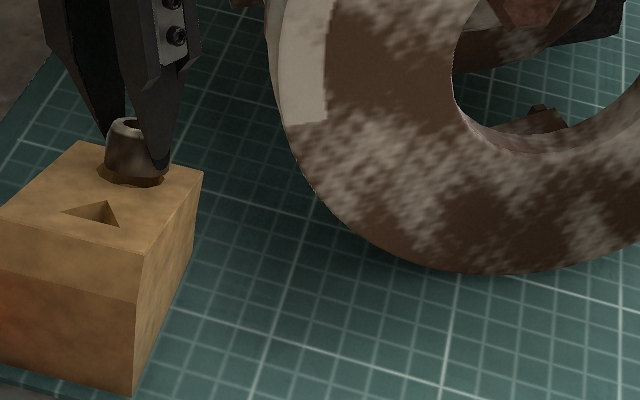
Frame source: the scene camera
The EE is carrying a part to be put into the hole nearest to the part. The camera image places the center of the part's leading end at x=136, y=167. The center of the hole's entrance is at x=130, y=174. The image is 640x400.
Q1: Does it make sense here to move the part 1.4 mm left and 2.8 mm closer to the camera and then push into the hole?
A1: Not yet. That move goes the wrong way. Tilt the part's tail end 2° right and 5° closer to the camera, pivoting on its leading end. Move the part 1.4 mm left and 2.8 mm farther from the camera. Then guide it straight in.
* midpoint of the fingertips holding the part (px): x=139, y=159
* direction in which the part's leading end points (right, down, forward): [-0.16, 0.94, 0.31]
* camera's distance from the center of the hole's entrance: 31.6 cm

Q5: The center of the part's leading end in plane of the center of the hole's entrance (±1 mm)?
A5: no
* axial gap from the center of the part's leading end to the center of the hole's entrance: 3.6 mm
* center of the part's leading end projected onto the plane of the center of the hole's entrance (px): x=134, y=178
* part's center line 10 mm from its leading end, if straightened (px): x=141, y=135
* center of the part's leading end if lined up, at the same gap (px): x=132, y=162
